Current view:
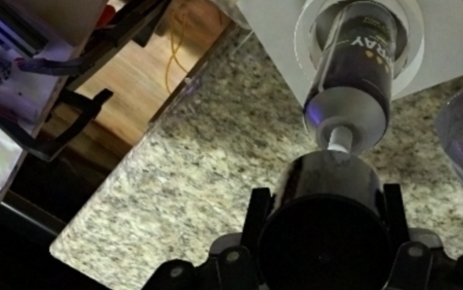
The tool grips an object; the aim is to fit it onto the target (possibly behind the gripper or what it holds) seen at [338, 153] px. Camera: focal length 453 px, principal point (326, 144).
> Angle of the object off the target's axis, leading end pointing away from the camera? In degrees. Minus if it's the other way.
+20.2
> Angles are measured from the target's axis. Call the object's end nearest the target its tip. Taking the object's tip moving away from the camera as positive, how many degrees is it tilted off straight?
20.2°
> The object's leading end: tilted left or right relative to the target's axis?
Left
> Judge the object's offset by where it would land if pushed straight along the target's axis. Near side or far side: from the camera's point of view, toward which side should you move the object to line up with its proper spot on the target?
Far side
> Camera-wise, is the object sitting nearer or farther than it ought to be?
nearer
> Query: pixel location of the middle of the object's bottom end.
(328, 202)
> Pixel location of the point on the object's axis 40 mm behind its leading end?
(325, 247)
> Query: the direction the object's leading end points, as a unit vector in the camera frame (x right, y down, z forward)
[0.04, -0.32, 0.95]
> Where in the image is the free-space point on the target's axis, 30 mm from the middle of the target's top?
(329, 192)
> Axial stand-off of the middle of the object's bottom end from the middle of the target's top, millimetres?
39.4 mm
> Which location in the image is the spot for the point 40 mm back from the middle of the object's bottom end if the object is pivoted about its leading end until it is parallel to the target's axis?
(313, 273)
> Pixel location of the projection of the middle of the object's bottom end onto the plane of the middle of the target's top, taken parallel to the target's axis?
(339, 150)
